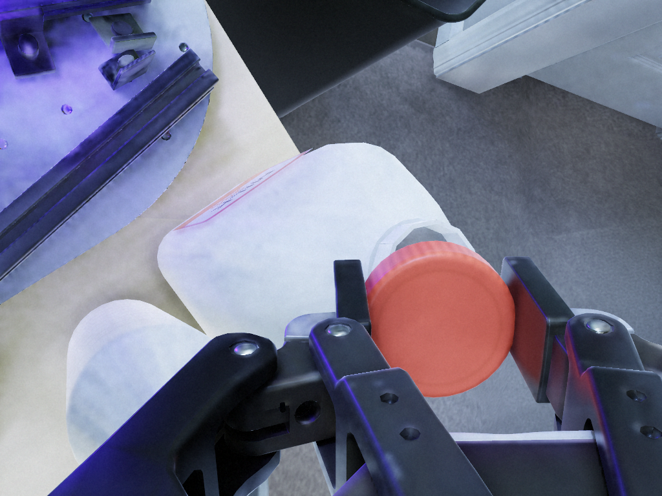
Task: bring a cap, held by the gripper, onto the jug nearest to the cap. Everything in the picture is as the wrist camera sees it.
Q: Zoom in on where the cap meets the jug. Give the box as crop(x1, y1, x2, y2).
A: crop(240, 150, 550, 460)
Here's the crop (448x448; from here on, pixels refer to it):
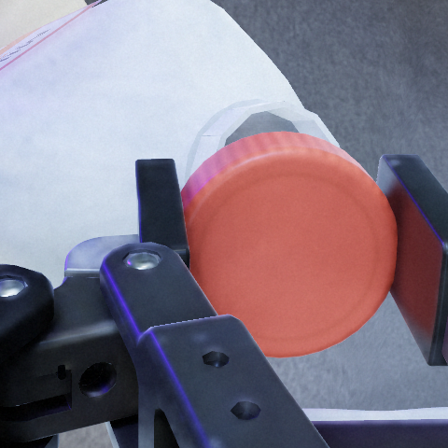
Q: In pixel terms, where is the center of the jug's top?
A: x=279, y=179
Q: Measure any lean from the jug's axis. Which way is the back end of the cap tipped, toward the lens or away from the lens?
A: Toward the lens
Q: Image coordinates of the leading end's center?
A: x=275, y=231
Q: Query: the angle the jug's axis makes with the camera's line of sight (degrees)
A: 33°
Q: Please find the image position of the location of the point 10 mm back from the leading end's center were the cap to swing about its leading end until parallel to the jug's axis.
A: x=305, y=236
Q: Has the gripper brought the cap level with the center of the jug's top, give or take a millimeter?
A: No
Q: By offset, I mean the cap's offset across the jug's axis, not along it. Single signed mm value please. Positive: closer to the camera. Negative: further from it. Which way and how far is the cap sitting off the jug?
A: 13.7
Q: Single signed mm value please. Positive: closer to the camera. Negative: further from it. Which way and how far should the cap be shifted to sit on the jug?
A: -13.7
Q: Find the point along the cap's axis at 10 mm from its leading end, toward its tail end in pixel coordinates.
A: x=284, y=252
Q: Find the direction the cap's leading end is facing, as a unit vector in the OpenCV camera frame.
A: [-0.01, -0.27, 0.96]
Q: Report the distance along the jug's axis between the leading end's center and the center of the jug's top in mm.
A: 21.4 mm
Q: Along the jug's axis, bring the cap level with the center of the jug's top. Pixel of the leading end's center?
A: x=220, y=223
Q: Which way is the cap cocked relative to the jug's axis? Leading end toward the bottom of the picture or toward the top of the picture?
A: Up
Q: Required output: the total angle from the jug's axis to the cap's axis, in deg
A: 28°
